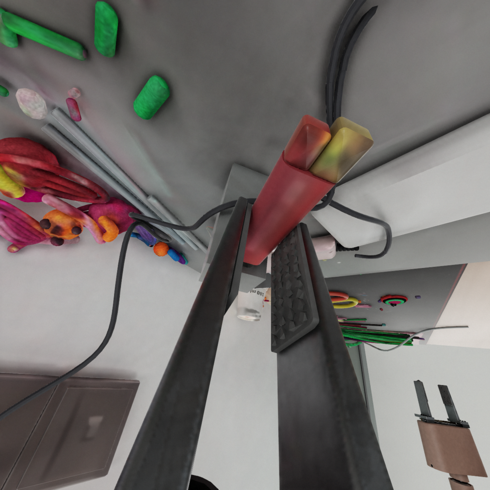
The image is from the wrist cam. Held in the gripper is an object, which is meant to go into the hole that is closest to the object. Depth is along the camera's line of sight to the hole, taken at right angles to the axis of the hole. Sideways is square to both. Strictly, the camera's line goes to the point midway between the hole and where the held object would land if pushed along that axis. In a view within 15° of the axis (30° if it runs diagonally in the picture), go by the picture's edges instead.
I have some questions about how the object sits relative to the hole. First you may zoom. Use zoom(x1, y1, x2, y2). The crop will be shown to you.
zoom(190, 160, 340, 310)
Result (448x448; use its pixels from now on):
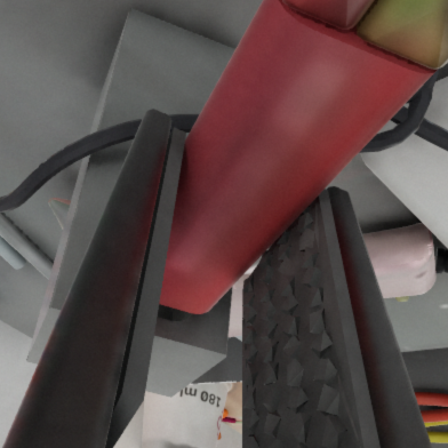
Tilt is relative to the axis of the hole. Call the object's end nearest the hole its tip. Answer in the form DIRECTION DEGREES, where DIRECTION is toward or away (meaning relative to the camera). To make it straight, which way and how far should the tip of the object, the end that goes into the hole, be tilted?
away 2.7
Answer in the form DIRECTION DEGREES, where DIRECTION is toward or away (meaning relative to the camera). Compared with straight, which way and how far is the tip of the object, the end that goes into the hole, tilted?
toward 2.7
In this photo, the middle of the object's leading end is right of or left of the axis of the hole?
right
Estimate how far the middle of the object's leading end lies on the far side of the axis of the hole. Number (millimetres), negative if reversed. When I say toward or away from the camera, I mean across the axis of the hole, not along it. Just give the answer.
0.0
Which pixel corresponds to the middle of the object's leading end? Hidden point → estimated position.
(165, 284)
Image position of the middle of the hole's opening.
(145, 283)
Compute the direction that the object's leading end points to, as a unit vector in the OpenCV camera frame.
[-0.33, 0.49, 0.80]
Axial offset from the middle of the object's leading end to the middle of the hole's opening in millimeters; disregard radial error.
4.5 mm
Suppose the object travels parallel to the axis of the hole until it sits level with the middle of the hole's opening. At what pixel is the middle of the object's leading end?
(158, 293)
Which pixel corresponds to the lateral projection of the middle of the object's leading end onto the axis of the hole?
(151, 273)
